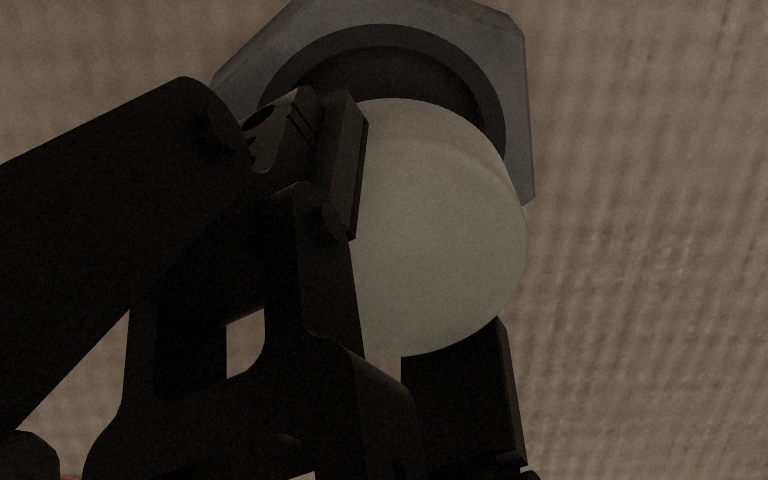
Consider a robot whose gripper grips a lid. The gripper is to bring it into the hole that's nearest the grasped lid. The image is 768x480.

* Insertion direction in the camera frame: [-0.06, -0.54, 0.84]
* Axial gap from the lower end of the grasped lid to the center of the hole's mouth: 31.4 mm
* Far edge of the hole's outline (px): (392, 241)
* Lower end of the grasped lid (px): (389, 210)
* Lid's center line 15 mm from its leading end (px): (394, 252)
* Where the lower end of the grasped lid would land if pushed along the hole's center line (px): (380, 145)

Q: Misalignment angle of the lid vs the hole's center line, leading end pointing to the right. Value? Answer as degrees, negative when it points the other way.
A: 1

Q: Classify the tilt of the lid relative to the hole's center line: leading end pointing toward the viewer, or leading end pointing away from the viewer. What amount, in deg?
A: Toward, 1°

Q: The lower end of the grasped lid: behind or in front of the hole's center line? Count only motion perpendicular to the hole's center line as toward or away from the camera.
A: In front
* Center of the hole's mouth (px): (379, 152)
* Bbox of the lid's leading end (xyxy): [267, 97, 510, 303]
